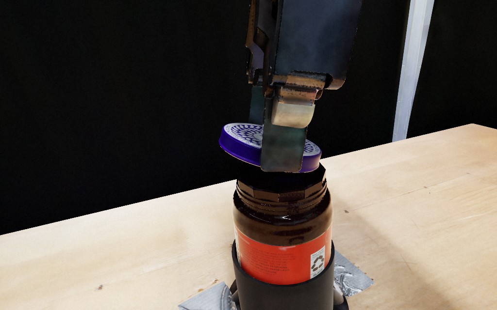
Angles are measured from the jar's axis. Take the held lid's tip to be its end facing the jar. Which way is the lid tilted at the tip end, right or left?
Left
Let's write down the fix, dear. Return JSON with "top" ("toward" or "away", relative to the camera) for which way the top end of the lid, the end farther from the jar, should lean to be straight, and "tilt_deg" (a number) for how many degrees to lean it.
{"top": "toward", "tilt_deg": 7}
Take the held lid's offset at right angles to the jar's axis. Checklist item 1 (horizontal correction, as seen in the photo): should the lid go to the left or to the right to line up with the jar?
Right
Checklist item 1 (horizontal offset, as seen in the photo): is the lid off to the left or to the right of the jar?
Left
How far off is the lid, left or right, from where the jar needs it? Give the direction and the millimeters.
7 mm left
